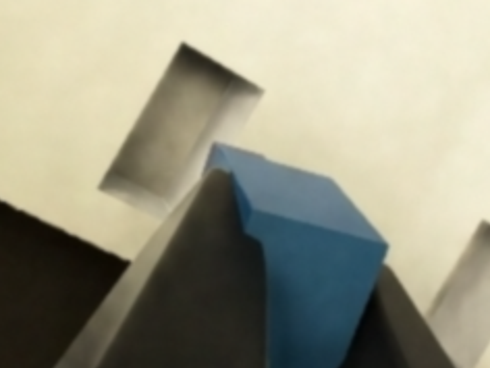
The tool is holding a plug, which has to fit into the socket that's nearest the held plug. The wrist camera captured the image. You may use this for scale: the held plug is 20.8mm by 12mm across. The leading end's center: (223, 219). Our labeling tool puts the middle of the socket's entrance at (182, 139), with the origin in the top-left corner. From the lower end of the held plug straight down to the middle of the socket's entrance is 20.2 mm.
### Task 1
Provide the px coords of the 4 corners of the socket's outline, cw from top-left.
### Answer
(182, 41), (265, 90), (182, 231), (96, 189)
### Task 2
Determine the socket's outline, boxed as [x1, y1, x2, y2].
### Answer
[96, 41, 265, 231]
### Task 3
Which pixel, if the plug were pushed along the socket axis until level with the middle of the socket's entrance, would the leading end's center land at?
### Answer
(187, 173)
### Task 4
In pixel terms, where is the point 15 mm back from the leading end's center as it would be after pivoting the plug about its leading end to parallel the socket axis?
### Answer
(259, 267)
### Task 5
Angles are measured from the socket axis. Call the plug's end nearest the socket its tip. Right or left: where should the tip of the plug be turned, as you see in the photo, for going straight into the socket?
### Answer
left
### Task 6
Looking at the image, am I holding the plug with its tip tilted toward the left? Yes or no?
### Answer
No
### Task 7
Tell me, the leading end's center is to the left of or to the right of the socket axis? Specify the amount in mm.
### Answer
1 mm right
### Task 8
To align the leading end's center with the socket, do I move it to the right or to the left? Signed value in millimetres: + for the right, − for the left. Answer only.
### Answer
-1
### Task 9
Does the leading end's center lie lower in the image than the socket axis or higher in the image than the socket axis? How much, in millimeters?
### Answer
5 mm lower
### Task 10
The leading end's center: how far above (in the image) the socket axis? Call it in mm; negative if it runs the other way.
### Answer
-5
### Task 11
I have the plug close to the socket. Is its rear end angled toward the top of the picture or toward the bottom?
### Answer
Bottom
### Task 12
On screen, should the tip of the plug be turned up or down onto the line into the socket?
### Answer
down
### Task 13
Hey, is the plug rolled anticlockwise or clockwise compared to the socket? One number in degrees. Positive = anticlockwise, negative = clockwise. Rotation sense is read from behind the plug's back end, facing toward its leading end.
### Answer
13
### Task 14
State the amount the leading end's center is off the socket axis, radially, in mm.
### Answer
5
